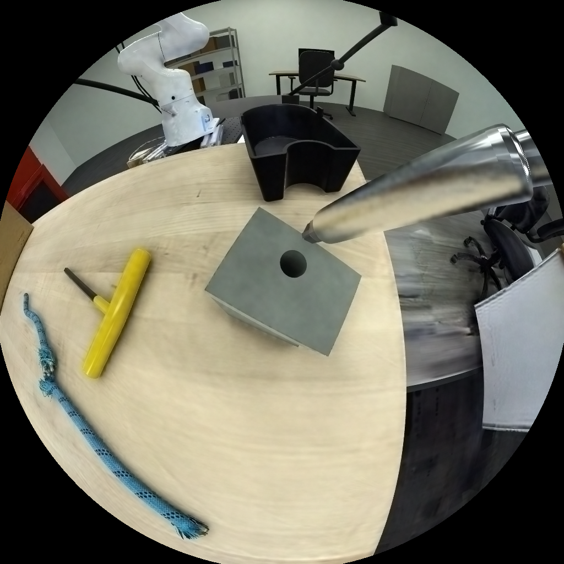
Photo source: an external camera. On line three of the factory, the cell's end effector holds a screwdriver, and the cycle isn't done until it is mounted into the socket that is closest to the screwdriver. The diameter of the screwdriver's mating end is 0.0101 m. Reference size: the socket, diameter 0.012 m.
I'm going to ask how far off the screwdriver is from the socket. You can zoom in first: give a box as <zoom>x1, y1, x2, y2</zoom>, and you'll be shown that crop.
<zoom>220, 140, 380, 300</zoom>
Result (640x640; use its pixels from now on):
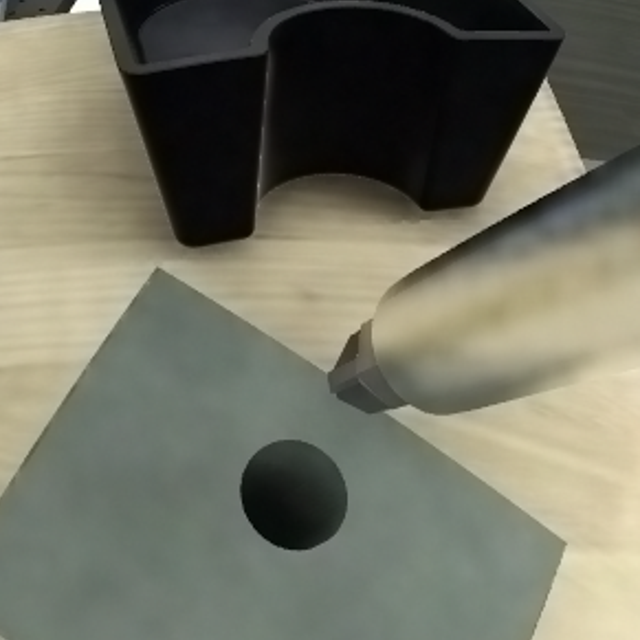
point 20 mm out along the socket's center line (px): (379, 439)
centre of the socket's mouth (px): (295, 494)
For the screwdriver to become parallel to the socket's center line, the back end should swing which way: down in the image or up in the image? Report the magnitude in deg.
9° up
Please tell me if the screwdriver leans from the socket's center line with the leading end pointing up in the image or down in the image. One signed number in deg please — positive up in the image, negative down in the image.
+9
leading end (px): (340, 384)
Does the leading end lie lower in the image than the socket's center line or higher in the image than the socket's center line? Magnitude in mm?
4.8 mm higher
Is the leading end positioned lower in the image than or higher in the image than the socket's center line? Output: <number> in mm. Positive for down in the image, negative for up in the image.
-4.8
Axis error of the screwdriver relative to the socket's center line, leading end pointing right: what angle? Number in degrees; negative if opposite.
-3
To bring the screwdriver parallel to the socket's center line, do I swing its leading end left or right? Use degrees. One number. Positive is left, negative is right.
-3
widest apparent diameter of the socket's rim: 114 px
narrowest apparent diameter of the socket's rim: 103 px
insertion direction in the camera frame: [-0.29, 0.14, 0.95]
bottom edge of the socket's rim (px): (295, 550)
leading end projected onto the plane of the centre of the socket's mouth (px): (268, 448)
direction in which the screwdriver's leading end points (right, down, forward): [-0.34, -0.01, 0.94]
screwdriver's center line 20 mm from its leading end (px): (482, 324)
